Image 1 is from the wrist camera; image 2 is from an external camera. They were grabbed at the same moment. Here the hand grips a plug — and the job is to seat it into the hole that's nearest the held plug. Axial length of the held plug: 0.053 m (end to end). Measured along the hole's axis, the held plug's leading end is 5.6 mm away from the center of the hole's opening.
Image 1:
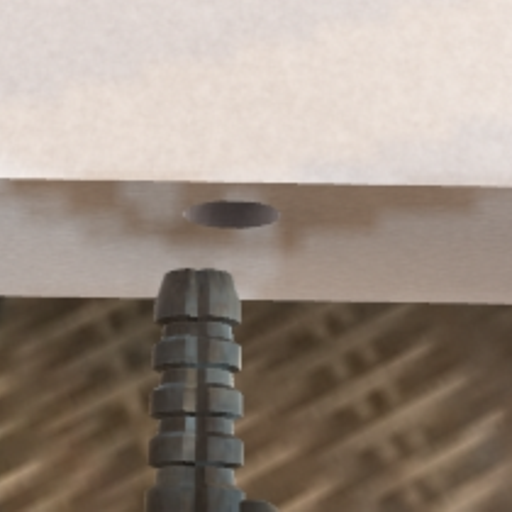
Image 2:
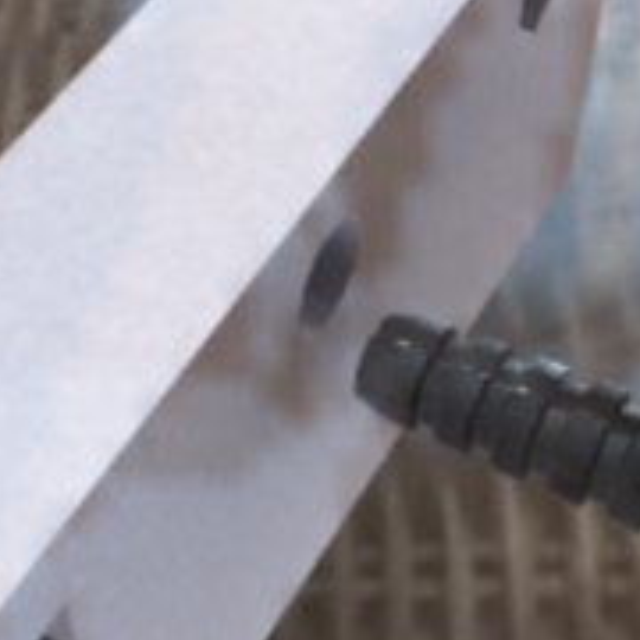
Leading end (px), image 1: (198, 273)
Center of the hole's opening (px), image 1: (232, 215)
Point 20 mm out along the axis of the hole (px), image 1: (230, 414)
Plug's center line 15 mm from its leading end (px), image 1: (195, 422)
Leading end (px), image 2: (371, 354)
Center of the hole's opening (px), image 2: (330, 276)
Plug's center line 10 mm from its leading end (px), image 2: (490, 403)
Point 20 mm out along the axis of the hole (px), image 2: (568, 372)
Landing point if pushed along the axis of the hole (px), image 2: (309, 328)
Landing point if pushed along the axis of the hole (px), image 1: (199, 222)
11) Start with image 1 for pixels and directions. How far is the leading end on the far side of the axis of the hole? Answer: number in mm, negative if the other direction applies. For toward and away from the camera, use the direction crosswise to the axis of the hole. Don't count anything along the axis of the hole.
2.8
